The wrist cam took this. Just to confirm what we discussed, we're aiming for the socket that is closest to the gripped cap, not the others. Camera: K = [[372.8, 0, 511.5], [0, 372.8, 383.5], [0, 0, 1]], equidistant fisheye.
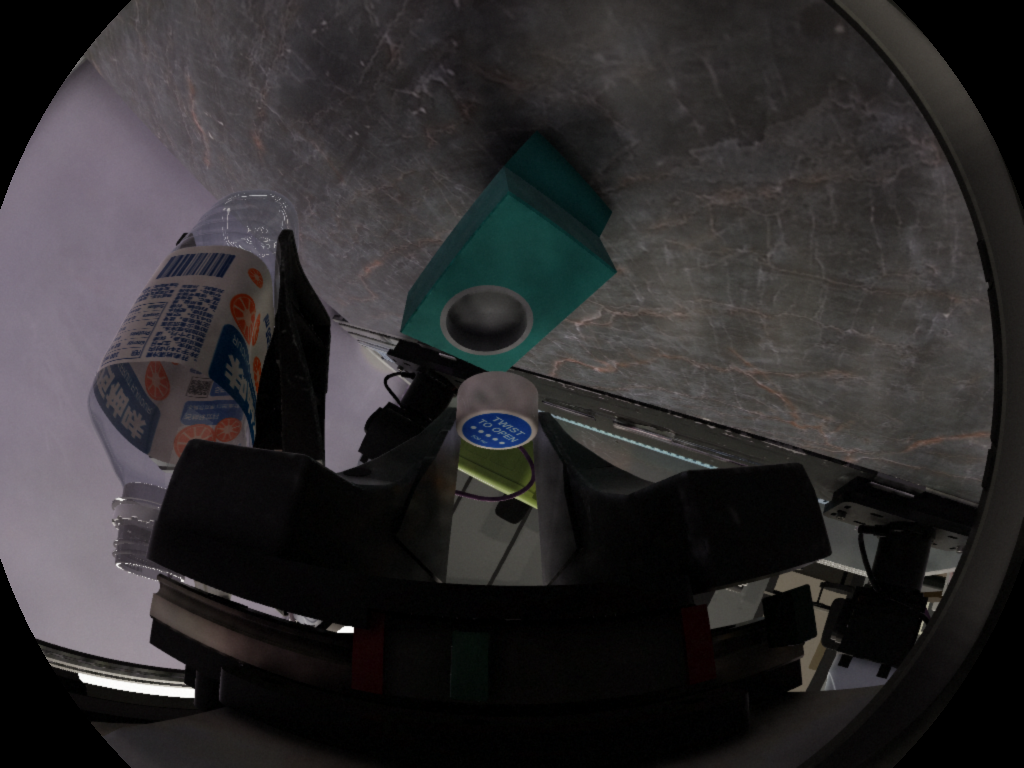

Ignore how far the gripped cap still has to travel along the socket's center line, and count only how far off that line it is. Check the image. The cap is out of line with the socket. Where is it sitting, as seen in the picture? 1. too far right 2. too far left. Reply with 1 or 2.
1
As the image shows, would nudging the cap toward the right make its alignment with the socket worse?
Yes
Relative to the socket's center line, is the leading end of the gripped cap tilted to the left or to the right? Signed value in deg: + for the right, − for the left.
4
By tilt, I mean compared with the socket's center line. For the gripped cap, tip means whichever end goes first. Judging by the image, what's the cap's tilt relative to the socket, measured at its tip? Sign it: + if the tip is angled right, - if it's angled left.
4°
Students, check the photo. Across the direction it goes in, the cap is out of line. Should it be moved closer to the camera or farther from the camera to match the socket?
Closer
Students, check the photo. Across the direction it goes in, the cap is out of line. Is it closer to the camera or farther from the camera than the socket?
Farther
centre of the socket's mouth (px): [486, 323]
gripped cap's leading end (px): [497, 396]
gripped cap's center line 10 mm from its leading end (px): [497, 418]
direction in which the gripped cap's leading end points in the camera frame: [0.00, -0.80, 0.60]
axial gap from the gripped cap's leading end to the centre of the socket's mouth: 30 mm
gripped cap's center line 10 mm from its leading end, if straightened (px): [499, 418]
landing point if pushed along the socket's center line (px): [494, 341]
